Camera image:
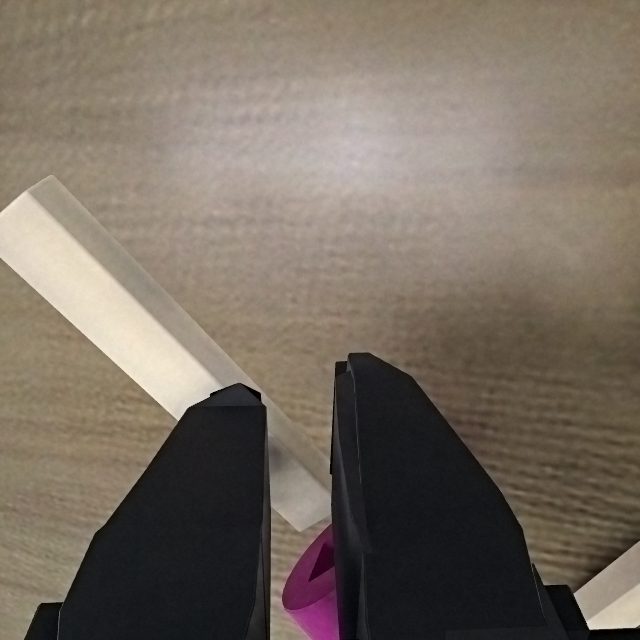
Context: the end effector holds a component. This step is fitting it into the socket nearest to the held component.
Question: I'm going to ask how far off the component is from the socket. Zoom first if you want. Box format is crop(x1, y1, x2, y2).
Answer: crop(200, 390, 450, 640)
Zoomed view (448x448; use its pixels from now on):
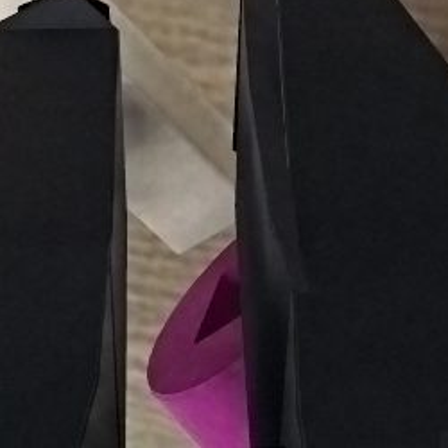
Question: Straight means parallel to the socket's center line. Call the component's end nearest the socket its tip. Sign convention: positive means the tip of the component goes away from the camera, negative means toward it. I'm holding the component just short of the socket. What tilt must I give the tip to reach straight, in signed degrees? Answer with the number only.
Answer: -21
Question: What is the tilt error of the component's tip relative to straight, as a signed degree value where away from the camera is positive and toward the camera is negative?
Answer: +21°
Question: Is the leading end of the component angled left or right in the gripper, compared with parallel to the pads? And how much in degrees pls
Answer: 37° right
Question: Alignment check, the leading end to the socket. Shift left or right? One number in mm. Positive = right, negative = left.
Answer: -2.9
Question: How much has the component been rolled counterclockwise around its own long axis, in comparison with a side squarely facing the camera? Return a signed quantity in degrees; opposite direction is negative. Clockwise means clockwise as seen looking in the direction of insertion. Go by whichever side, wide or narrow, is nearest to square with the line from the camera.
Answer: -29
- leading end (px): [215, 198]
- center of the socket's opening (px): [249, 280]
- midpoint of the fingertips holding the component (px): [178, 83]
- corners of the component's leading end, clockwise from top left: [176, 185], [250, 141], [259, 212], [178, 258]
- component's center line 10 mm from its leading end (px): [155, 139]
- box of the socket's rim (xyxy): [192, 218, 303, 346]
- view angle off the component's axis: 54°
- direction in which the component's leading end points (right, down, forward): [0.59, 0.70, 0.39]
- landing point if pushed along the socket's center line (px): [269, 259]
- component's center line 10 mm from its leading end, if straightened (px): [151, 124]
